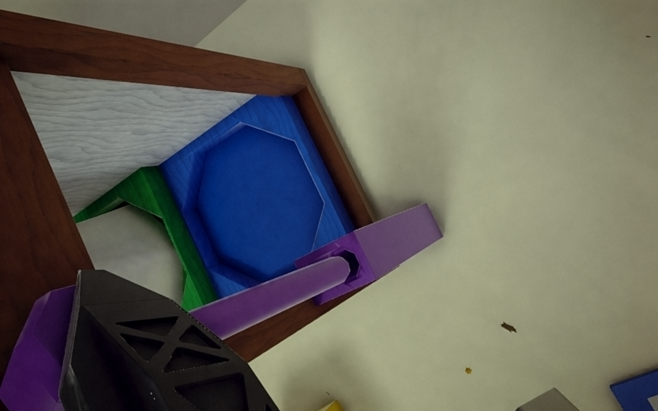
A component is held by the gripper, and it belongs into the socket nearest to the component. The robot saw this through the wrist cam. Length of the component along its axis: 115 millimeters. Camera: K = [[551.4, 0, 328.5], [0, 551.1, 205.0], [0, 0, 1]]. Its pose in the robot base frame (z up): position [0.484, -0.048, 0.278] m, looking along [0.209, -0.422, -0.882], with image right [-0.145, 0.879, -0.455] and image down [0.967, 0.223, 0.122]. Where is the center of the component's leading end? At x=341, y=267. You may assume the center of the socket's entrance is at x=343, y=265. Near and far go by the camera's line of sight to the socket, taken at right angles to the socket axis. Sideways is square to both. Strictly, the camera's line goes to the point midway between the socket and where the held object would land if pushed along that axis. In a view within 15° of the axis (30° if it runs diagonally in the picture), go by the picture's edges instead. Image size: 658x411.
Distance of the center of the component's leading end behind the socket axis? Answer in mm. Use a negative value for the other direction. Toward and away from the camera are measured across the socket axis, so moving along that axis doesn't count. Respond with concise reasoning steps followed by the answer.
Leading end at x=341, y=267, socket at x=343, y=265
Gap along the axis ≈ 14.3 mm
Pushed straight in, it lands at x=357, y=259
Its miss has a component of 15.3 px toward the viewer
Scale that way ≈ 2.33 px/mm
Offset = 15.3 / 2.33 = 6.6 mm
Answer: -6.6
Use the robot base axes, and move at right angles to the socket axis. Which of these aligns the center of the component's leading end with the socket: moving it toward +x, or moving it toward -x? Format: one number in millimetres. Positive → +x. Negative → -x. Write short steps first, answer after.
Move toward the bottom of the picture ≈ -0.4 mm, along [0.77, 0.64, 0.00]
Move away from the viewer ≈ 6.5 mm, along [0.64, -0.77, 0.00]
x: -0.4 × 0.77 + 6.5 × 0.64 = 3.9 mm
Answer: 3.9
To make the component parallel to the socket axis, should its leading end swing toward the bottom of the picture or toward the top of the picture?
up
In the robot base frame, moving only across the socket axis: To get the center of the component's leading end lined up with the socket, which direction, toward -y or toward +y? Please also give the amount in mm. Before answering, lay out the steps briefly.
Move toward the bottom of the picture ≈ -0.4 mm, along [0.77, 0.64, 0.00]
Move away from the viewer ≈ 6.5 mm, along [0.64, -0.77, 0.00]
y: -0.4 × 0.64 + 6.5 × -0.77 = -5.3 mm
Answer: 5.3 mm -y
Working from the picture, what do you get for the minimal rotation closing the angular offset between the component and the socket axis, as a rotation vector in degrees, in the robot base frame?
[-3, 0, 0]
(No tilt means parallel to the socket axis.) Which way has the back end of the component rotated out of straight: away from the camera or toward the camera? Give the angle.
Away from the camera, 2°
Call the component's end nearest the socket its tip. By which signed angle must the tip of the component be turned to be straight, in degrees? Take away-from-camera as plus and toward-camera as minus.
+2°
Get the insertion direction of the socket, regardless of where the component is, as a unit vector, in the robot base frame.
[0.00, 0.00, -1.00]
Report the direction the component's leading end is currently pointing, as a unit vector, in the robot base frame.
[0.00, 0.05, -1.00]
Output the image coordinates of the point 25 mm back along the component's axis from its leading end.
x=303, y=284
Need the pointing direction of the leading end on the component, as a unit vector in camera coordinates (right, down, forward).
[0.50, -0.11, 0.86]
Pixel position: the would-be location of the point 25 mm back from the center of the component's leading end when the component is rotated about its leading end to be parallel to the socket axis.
x=306, y=285
